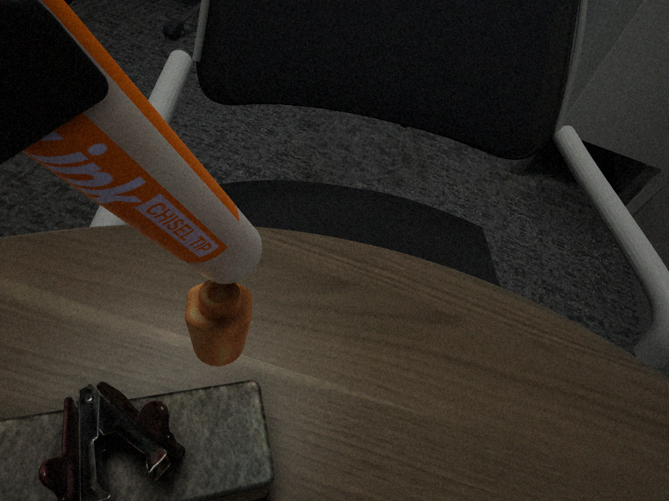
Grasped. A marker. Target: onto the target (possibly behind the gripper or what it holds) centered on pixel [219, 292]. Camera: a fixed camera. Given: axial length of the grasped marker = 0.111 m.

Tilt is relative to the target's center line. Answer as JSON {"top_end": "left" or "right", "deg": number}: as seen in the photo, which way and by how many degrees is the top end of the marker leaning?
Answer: {"top_end": "left", "deg": 24}

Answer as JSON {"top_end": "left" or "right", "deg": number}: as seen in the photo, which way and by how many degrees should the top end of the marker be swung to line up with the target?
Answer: {"top_end": "right", "deg": 24}

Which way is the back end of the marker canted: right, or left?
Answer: It's canted left.

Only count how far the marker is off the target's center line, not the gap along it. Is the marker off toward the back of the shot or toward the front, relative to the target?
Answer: Toward the back

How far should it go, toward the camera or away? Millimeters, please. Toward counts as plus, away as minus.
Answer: +4.9 mm

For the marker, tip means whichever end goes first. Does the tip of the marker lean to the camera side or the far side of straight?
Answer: It leans to the far side, by 17°.

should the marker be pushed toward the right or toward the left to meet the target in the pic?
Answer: toward the left
